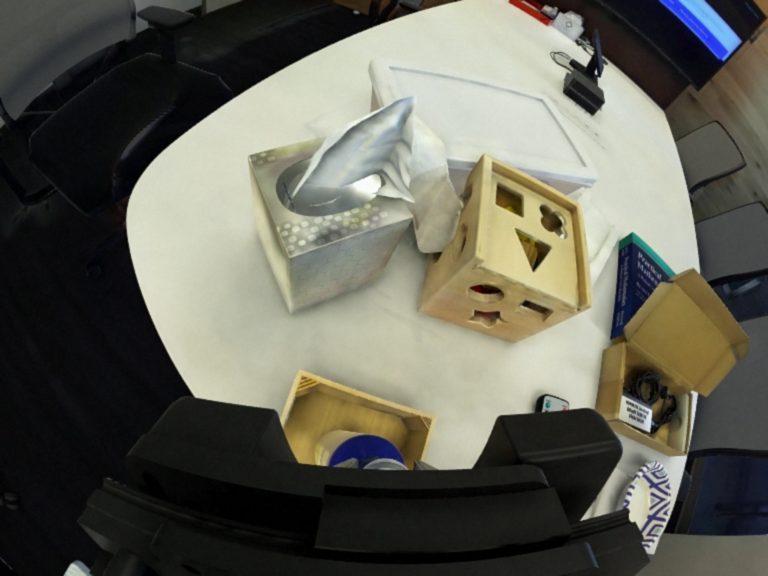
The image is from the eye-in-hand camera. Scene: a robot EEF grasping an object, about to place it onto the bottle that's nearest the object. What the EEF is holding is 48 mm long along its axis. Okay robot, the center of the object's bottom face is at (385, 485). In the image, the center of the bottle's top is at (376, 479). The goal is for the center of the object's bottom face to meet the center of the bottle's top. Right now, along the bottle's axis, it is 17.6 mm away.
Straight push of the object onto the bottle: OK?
Not yet. Tilt the object's rear end 15 deg right, pivoting on its leading end. Then guide it straight on.
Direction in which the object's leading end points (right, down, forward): [0.00, 0.40, 0.92]
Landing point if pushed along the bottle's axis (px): (377, 480)
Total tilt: 15 deg
